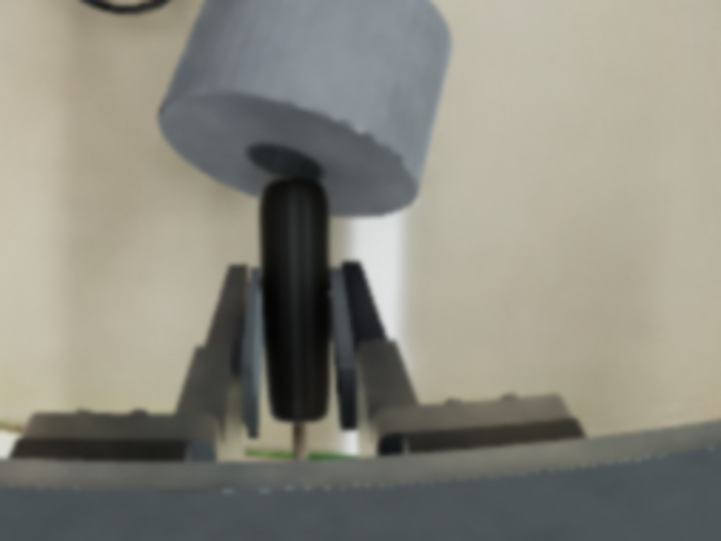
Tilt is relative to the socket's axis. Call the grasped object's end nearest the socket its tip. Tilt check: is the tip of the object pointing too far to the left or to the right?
left
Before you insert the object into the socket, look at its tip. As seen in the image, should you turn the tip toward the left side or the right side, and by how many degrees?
The right side, 18 degrees
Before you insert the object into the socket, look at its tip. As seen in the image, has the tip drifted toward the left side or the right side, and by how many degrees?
The left side, 18 degrees
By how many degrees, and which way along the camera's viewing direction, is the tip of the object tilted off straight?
11° toward the camera
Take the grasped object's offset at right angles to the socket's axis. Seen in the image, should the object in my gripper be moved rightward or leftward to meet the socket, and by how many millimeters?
Leftward, 2.9 mm
